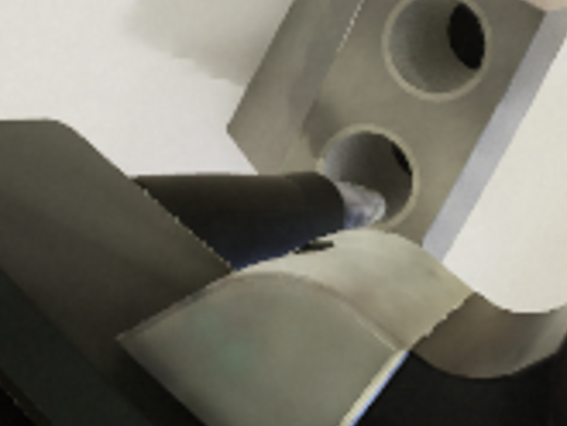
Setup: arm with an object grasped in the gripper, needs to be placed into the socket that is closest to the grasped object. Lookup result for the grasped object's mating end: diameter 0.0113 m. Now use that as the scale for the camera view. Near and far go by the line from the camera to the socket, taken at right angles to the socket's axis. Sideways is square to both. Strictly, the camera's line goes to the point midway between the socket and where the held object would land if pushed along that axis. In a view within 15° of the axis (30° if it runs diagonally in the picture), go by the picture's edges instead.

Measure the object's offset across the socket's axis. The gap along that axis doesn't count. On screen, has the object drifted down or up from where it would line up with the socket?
Down
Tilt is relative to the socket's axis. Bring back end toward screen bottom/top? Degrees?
Toward screen bottom, 11.0°
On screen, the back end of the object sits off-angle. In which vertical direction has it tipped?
Up
